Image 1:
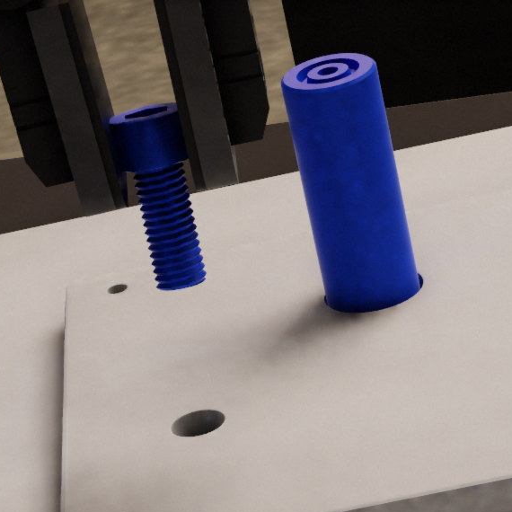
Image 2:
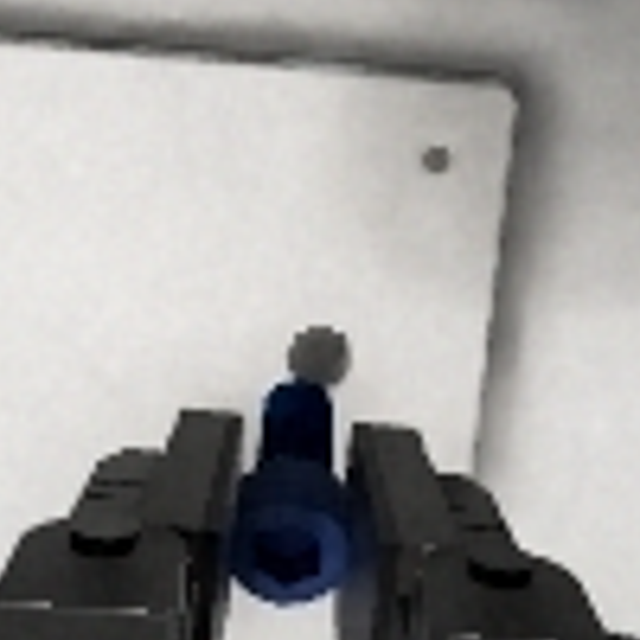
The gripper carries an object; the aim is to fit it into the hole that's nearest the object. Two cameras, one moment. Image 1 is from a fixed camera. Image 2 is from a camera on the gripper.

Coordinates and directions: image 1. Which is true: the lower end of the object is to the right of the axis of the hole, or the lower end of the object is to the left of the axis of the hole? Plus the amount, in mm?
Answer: Right, 2.7 mm
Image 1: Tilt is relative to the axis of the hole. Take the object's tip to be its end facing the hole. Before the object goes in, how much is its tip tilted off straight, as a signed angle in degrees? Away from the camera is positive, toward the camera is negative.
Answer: -10.8°
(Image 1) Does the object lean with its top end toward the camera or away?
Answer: away
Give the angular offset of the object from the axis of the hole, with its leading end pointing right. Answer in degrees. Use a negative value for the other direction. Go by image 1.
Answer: -1.3
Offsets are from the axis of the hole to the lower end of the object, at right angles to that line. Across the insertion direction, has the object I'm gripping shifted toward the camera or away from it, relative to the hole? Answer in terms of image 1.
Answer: It has shifted toward the camera.
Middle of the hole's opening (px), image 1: [197, 422]
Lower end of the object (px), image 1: [182, 283]
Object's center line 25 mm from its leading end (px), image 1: [149, 131]
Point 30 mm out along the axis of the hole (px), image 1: [158, 258]
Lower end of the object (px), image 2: [298, 406]
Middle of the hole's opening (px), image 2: [320, 358]
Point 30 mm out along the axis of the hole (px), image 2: [321, 441]
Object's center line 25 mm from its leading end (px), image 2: [289, 536]
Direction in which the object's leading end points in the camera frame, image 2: [0.02, -0.42, 0.91]
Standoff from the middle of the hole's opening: 25.9 mm
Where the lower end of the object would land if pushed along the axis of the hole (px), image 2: [300, 339]
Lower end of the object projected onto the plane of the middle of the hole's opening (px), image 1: [215, 426]
